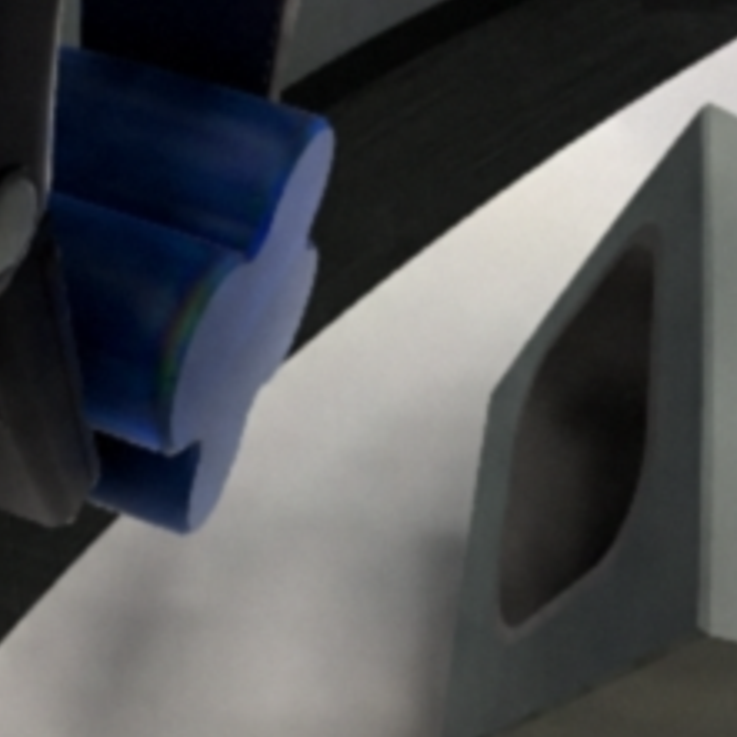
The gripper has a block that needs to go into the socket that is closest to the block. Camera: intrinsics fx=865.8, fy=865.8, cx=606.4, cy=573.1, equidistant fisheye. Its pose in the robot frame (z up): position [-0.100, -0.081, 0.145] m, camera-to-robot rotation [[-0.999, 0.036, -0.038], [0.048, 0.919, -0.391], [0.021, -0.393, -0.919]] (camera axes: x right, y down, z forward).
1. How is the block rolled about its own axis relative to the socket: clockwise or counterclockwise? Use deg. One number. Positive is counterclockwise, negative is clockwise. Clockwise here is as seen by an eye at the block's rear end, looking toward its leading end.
-1
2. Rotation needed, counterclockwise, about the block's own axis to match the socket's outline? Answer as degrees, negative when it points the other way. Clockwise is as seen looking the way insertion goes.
1
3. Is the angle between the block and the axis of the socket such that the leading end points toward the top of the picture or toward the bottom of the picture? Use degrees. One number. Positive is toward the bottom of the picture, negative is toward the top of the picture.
3
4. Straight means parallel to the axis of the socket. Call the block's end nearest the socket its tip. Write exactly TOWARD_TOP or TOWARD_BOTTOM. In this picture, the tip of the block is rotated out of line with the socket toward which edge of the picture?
TOWARD_BOTTOM
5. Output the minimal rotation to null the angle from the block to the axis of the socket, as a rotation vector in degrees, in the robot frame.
[-4, -6, 7]
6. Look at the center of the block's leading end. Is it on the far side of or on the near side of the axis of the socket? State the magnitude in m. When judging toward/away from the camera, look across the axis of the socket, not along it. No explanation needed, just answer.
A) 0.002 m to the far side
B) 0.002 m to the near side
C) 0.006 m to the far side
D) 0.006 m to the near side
B
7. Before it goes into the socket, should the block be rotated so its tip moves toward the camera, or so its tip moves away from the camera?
It should be rotated so its tip moves away from the camera.
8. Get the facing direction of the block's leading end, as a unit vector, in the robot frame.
[-0.91, 0.24, -0.33]
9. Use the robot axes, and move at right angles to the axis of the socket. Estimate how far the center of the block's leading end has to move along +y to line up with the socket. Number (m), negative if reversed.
0.000
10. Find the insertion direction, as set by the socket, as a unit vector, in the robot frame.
[-0.90, 0.10, -0.43]
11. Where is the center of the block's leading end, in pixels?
(256, 333)
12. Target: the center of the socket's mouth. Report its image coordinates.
(569, 437)
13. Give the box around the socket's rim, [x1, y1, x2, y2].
[499, 242, 654, 628]
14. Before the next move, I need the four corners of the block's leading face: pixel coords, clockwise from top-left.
(347, 85), (313, 303), (193, 564), (156, 388)
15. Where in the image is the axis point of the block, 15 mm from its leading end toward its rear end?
(123, 289)
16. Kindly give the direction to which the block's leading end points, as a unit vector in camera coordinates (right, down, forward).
[0.92, 0.32, 0.24]
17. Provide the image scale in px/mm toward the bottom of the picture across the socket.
9.4
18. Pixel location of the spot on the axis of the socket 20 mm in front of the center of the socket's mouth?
(389, 382)
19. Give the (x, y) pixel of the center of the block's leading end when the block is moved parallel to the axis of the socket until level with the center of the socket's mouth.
(577, 429)
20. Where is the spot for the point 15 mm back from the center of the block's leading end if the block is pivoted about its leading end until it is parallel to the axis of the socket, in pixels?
(113, 295)
